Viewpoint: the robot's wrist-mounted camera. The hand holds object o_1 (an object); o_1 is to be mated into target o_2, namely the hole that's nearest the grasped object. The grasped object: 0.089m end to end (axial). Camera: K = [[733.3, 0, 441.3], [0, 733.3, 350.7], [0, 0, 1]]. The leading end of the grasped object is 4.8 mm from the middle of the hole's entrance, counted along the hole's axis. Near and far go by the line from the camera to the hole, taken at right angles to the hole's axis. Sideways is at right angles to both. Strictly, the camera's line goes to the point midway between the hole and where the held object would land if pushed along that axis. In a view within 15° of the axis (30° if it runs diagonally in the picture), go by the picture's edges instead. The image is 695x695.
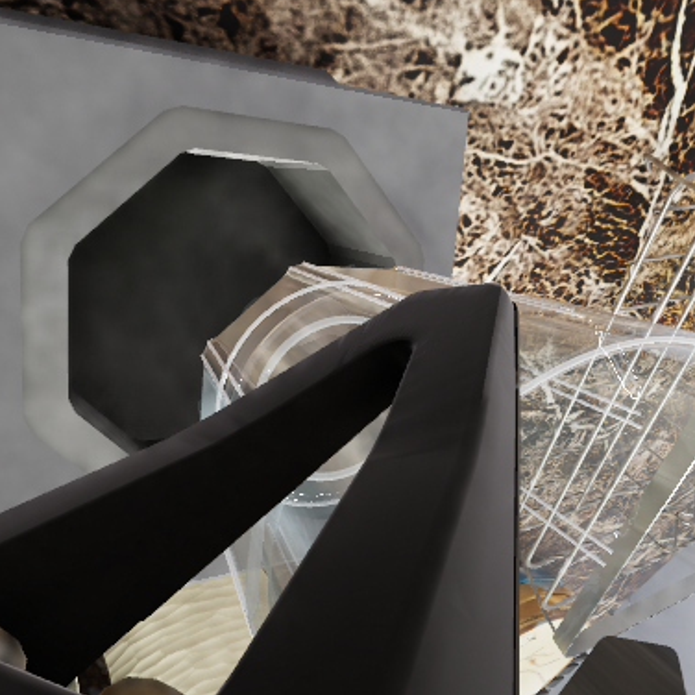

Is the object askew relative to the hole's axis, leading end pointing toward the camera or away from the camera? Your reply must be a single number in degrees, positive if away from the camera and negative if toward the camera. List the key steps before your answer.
Leading end at [335, 397]
50 mm back along its center line: [447, 496]
If it were straight, that would be at [466, 472]
The difference has a component of 4.0 px toward the camera
At about 4.05 px/mm, that's 4.0 / 4.05 = 1.0 mm
Its back end leans asin(1.0 / 50) = 1° that way, so its leading end points away from the camera
=> 1
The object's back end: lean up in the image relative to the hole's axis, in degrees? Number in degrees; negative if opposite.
-6
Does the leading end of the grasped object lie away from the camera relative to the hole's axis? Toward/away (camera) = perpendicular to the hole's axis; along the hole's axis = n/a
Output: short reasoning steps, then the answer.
Leading end at [335, 397], hole at [251, 327]
Gap along the axis ≈ 4.8 mm
Pushed straight in, it lands at [326, 391]
Its miss has a component of 96.7 px away from the camera
Scale that way ≈ 3.93 px/mm
Offset = 96.7 / 3.93 = 24.6 mm
=> Yes
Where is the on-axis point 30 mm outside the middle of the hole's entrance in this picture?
[312, 358]
